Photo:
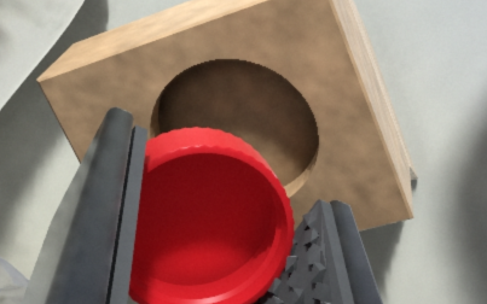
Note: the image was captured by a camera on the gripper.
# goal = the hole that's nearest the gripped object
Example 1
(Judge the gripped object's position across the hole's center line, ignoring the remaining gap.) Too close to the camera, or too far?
Too close.

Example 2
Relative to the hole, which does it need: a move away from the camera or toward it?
away

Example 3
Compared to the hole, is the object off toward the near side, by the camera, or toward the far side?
Toward the near side, 1.4 mm.

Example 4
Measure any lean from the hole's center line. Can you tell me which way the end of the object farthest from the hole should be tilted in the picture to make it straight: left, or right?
Left

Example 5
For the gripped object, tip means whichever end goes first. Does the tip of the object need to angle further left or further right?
Further right

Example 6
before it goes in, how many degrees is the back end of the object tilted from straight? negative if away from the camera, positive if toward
+16°

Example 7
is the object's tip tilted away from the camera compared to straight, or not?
yes

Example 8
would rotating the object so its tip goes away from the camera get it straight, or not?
no

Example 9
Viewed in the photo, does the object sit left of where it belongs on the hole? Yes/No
Yes
